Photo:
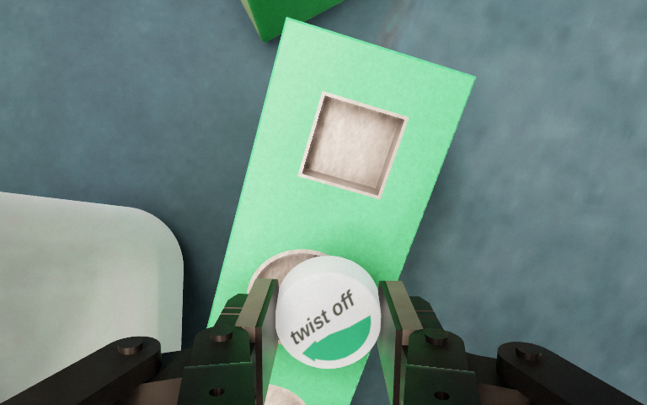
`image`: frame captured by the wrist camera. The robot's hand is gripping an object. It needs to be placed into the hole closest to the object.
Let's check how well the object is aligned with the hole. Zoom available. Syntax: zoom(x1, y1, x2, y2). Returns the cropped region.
zoom(220, 105, 520, 405)
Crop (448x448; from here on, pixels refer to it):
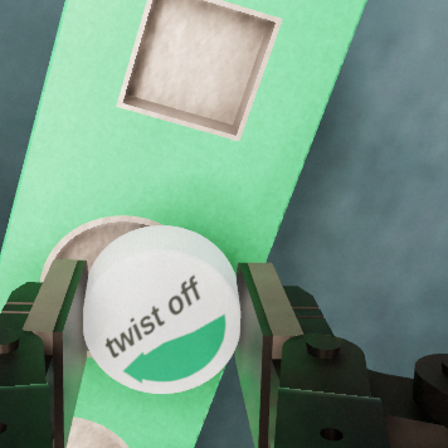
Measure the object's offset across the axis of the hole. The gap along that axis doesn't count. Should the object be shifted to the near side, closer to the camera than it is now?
No
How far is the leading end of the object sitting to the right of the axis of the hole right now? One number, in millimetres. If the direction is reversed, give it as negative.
8.3
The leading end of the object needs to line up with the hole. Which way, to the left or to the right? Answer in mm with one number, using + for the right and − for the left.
-8.3
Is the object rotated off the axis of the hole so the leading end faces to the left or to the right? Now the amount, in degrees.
right, 0.6 degrees
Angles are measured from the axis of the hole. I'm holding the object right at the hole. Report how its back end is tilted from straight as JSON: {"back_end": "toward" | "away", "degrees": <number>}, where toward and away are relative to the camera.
{"back_end": "toward", "degrees": 3.8}
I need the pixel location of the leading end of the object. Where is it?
(161, 297)
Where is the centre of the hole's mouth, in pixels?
(124, 292)
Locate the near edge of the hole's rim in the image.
(125, 221)
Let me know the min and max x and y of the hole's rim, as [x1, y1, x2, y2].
[46, 221, 201, 358]
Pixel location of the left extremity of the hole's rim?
(46, 290)
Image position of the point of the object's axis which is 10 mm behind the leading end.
(161, 319)
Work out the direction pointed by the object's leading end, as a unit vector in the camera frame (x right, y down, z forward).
[0.01, -0.26, 0.97]
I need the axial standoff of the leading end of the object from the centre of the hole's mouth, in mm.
4.9 mm
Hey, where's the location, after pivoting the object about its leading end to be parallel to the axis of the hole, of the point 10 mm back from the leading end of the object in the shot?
(162, 322)
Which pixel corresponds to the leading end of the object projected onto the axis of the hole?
(123, 304)
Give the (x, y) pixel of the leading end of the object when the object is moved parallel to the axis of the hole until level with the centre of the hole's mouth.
(161, 285)
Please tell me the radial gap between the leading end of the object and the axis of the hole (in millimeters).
8.5 mm
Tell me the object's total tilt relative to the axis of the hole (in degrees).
3.9 degrees
